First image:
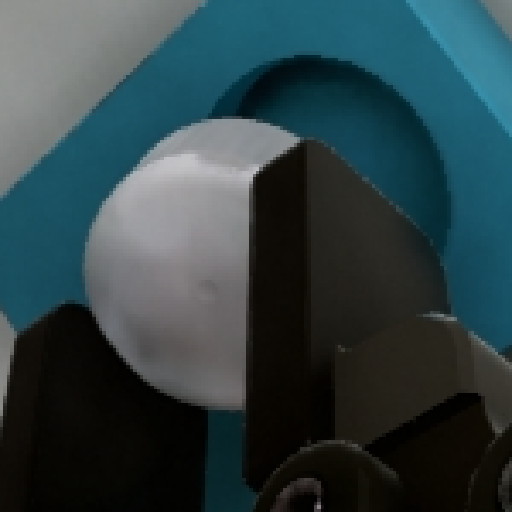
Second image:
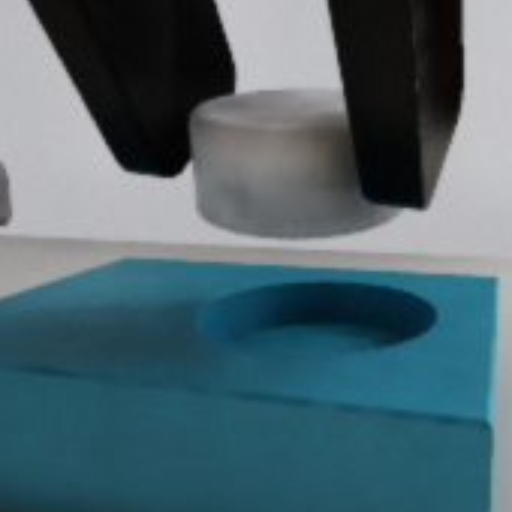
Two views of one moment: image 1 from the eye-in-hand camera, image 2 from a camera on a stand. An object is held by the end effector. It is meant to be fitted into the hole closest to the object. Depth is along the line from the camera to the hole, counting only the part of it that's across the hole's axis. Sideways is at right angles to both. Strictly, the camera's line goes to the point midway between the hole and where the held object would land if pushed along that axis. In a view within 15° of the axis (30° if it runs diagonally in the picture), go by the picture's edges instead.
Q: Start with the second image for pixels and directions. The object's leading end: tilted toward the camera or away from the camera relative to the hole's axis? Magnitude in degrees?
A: Away, 14 deg

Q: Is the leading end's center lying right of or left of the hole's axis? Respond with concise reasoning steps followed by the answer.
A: Leading end at [301, 197], hole at [317, 310]
Gap along the axis ≈ 15.9 mm
Pushed straight in, it lands at [304, 311]
Its miss has a component of 12.8 px left
Scale that way ≈ 7.16 px/mm
Offset = 12.8 / 7.16 = 1.8 mm
So: Left
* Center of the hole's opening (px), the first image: [315, 195]
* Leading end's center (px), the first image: [242, 242]
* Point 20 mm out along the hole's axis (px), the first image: [232, 239]
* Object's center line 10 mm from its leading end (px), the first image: [214, 281]
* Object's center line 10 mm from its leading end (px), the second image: [299, 123]
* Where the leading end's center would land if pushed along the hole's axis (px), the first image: [308, 206]

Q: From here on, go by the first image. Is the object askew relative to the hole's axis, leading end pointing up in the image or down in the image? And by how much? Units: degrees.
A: Up, 12 deg

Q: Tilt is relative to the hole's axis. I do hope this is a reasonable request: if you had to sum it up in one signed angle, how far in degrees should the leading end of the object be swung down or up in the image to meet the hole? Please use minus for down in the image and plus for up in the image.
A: -12°
